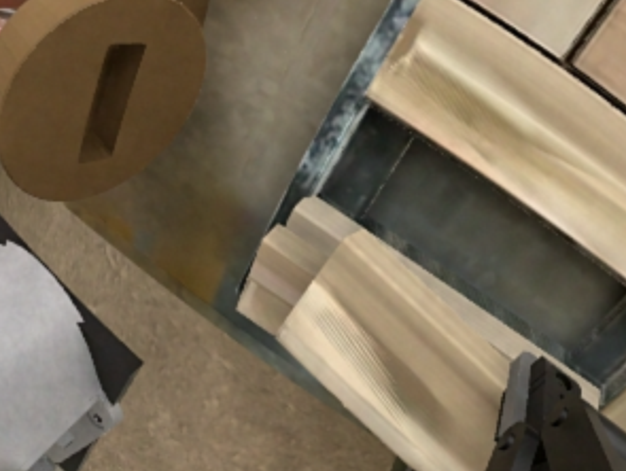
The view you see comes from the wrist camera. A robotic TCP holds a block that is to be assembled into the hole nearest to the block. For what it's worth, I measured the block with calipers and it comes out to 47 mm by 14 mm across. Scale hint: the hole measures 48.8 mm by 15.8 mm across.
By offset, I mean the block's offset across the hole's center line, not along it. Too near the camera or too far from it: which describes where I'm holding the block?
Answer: Too far from it.
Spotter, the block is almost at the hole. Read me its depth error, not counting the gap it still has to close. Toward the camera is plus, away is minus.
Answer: -25.4 mm
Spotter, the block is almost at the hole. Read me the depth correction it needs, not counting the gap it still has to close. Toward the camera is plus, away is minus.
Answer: +25.4 mm
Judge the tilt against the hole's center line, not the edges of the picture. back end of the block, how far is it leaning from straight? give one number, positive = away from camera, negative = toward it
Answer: +4°
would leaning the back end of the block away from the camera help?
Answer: no
